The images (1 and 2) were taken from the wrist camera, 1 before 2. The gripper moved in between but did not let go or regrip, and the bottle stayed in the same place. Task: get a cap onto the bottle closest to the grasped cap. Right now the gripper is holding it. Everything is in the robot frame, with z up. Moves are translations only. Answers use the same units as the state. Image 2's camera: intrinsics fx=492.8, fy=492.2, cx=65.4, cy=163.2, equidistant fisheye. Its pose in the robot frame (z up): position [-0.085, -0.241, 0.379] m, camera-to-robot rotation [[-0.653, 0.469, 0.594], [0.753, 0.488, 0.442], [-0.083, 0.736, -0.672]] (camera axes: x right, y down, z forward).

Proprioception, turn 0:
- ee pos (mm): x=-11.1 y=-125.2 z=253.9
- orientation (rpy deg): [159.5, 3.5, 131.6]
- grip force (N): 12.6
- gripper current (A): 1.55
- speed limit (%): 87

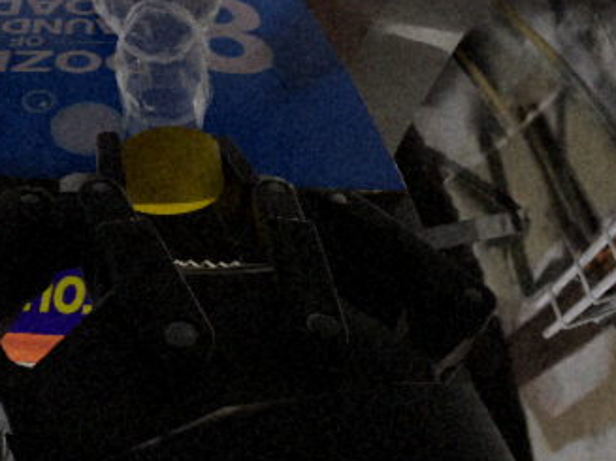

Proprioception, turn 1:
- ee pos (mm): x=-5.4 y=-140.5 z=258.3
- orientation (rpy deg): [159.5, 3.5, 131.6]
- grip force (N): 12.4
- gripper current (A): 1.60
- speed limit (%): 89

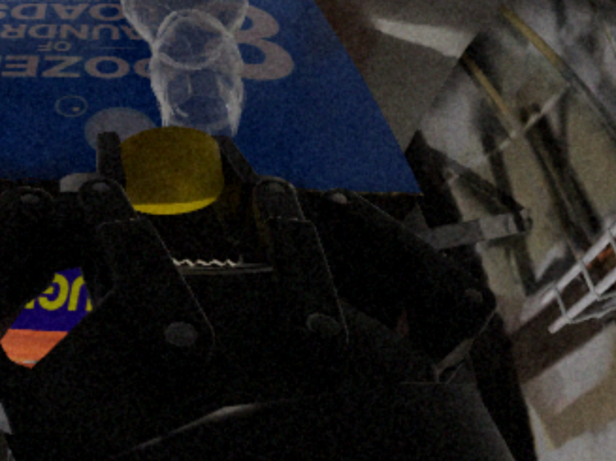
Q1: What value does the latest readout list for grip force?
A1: 12.4 N
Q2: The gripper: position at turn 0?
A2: x=-11.1 y=-125.2 z=253.9
